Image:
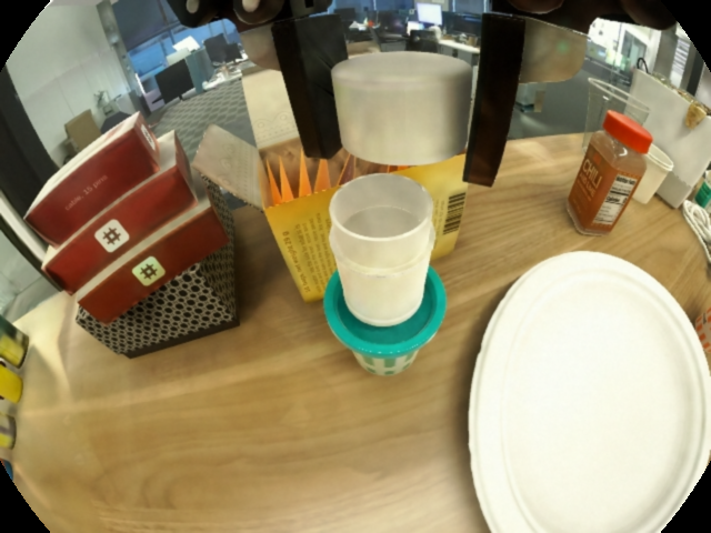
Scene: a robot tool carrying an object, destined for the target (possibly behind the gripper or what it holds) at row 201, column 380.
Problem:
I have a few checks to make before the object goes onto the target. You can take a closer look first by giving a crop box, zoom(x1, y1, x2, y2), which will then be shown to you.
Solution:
zoom(260, 0, 530, 270)
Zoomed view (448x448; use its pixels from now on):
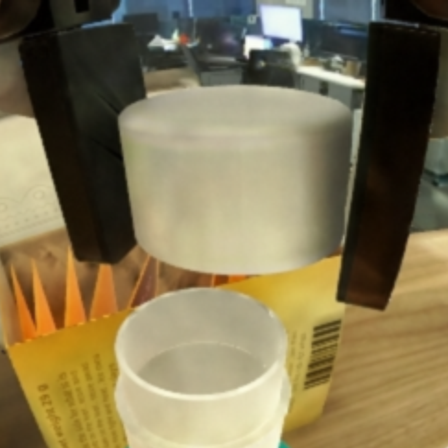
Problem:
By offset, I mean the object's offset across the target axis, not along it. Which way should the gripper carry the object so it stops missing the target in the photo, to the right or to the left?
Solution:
It should carry it to the left.
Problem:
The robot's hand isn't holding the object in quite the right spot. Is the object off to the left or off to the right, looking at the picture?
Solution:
It's off to the right.
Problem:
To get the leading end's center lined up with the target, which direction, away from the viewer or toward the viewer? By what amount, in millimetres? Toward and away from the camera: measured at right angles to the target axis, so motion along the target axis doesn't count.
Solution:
Toward, 6.2 mm
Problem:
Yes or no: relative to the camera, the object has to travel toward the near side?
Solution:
Yes
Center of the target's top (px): (200, 334)
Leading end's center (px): (239, 222)
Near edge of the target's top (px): (198, 398)
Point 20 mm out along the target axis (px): (193, 228)
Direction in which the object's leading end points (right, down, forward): [0.12, 0.61, 0.78]
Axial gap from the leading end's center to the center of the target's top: 18.0 mm
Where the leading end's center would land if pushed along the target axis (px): (239, 312)
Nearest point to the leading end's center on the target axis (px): (194, 240)
